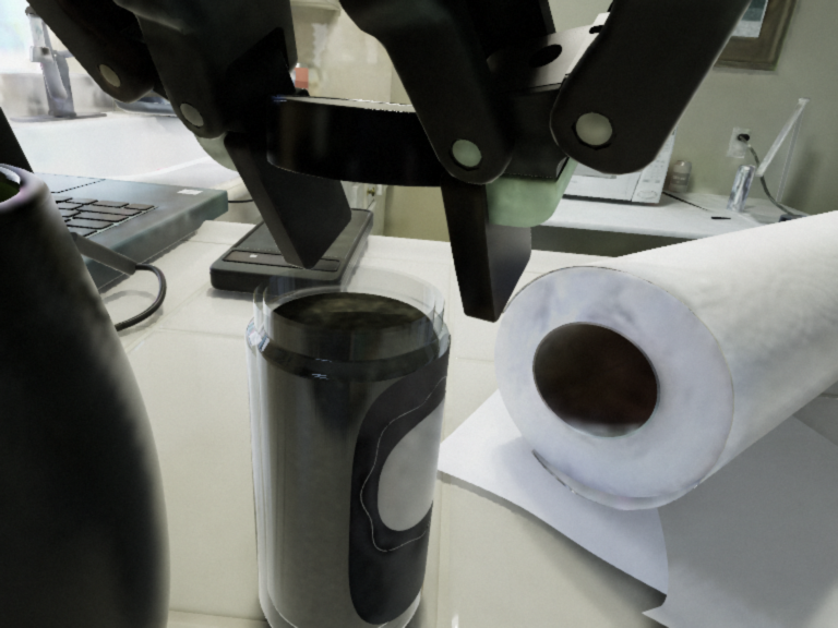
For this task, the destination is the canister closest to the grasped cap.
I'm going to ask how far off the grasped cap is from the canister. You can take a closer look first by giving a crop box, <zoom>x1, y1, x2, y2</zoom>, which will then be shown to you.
<zoom>150, 70, 630, 550</zoom>
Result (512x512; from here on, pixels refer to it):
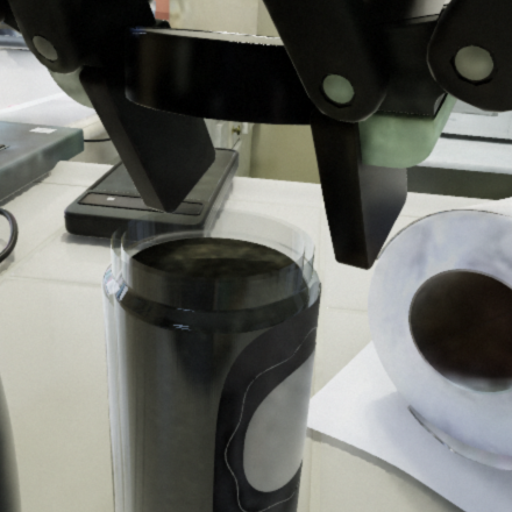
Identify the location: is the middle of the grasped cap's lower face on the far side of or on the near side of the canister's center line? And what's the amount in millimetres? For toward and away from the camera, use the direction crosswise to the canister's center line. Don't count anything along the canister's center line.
6.5 mm to the far side
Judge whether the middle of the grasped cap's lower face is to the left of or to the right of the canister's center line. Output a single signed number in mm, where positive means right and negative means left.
5.2
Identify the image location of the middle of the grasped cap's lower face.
(247, 103)
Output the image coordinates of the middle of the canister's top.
(214, 264)
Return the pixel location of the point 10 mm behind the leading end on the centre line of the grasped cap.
(250, 47)
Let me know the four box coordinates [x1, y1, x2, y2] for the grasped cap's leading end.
[125, 87, 364, 125]
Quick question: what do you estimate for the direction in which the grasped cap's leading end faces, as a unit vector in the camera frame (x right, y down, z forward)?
[-0.09, 0.92, 0.38]
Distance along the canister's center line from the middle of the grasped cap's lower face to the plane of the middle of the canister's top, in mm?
30.9 mm
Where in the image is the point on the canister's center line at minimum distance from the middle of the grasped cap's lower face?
(219, 107)
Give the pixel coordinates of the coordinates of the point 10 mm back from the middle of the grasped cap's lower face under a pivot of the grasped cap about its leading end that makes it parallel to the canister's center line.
(250, 47)
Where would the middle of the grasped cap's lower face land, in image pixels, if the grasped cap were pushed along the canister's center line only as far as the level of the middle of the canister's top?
(240, 252)
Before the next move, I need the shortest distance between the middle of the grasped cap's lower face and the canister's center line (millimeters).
8.3
